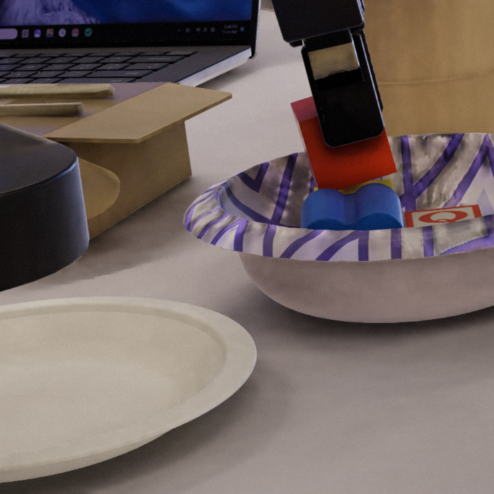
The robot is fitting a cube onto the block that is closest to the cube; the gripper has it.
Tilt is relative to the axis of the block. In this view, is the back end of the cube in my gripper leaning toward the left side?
Yes
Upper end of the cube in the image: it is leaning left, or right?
left
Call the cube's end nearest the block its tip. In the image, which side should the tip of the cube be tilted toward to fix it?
Left
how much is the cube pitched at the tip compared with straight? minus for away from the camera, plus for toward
-3°
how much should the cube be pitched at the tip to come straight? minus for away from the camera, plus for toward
+3°
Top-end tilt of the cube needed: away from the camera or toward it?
The top end needs tilting 3° away from the camera.
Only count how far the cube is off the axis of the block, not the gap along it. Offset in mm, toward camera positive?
-4.0 mm
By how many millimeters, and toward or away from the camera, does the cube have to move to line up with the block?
4.0 mm toward the camera.
